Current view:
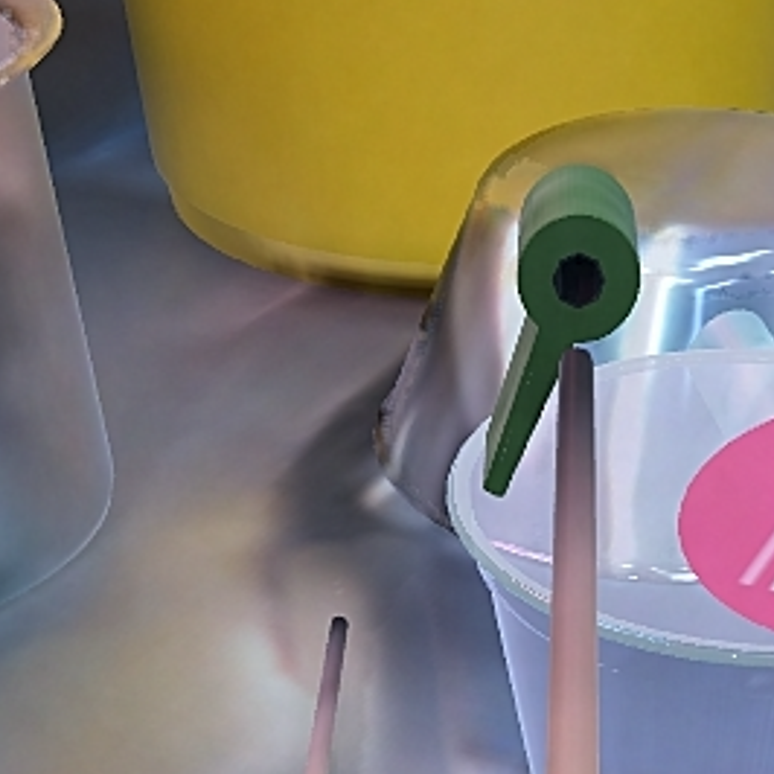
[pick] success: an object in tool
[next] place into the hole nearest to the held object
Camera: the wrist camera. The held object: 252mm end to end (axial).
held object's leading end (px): (576, 363)
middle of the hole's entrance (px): (578, 280)
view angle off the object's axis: 28 degrees
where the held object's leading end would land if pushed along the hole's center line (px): (575, 321)
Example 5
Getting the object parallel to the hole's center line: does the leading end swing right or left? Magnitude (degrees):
left, 1 degree
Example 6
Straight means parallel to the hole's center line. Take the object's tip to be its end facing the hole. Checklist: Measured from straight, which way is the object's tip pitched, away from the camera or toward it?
The tip is pitched 5° toward the camera.
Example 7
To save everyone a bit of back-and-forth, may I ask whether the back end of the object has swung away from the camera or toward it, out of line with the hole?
Away
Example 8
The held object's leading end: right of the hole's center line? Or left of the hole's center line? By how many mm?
left, 0.6 mm
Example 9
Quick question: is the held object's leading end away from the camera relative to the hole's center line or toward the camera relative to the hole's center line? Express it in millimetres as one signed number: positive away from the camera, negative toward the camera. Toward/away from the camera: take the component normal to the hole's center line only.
5.5
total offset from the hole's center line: 5.5 mm
